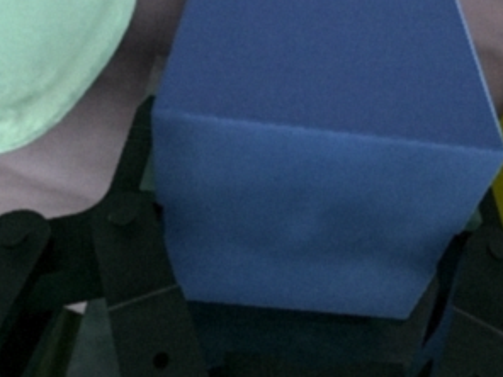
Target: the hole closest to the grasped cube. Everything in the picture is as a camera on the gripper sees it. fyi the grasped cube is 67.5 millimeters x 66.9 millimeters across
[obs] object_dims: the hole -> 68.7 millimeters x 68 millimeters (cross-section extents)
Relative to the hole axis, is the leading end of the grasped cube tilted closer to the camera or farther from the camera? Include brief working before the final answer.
If it were straight, the grasped cube would be seen about 32° from end-on
It's seen about 35° from end-on
Its back end leans 35 - 32 = 3° farther from the camera, so its leading end points closer to the camera
=> closer
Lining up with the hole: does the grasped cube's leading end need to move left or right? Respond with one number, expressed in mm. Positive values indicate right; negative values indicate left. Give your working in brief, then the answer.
Leading end at (291, 203), hole at (287, 210)
Gap along the axis ≈ 5.1 mm
Pushed straight in, it lands at (289, 212)
Its miss has a component of 2.4 px right
Scale that way ≈ 3.12 px/mm
Offset = 2.4 / 3.12 = 0.8 mm
=> -0.8
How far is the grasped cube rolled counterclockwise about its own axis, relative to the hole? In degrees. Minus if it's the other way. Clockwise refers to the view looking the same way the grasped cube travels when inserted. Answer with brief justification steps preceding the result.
Across its leading end, its midline runs from (183, 192) to (394, 214)
Matched to the hole, that would run from (183, 195) to (394, 212)
So it's rolled about 2° clockwise
=> -2
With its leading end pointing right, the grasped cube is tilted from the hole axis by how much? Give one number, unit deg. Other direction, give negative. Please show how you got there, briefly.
Leading end at (291, 203)
50 mm back along its center line: (317, 89)
If it were straight, that would be at (313, 97)
The difference has a component of 2.0 px right
At about 3.98 px/mm, that's 2.0 / 3.98 = 0.5 mm
Its back end leans asin(0.5 / 50) = 1° that way, so its leading end points left
=> -1
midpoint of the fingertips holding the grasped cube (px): (309, 119)
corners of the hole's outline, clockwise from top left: (195, 119), (380, 134), (404, 326), (159, 314)
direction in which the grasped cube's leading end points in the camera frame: [-0.15, 0.74, 0.66]
